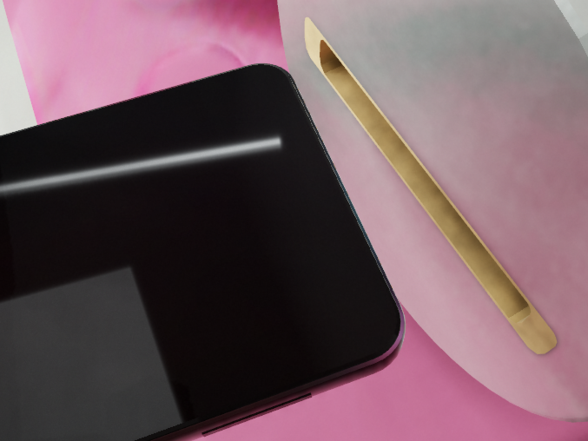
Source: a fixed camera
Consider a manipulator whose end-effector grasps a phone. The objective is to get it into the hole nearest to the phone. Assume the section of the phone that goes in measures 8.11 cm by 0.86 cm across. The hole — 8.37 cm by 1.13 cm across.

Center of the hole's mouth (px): (411, 172)
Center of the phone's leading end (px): (343, 187)
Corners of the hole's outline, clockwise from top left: (320, 35), (534, 311), (516, 327), (319, 66)
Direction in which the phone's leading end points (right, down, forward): [0.94, -0.31, 0.13]
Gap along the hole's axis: 18.6 mm
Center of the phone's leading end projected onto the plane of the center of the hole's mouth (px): (413, 151)
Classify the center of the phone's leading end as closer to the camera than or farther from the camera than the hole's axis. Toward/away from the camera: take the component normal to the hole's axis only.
Closer
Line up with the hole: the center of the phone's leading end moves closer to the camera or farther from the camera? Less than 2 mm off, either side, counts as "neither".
Farther
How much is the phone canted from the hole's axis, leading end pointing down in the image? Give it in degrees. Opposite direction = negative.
9
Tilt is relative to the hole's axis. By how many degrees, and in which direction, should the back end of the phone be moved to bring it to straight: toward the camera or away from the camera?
6°, toward the camera
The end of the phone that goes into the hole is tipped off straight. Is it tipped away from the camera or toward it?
toward
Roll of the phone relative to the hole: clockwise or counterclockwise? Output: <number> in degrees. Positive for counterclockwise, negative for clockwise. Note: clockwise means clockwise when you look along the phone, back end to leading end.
7
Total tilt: 11°
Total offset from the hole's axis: 7.1 mm
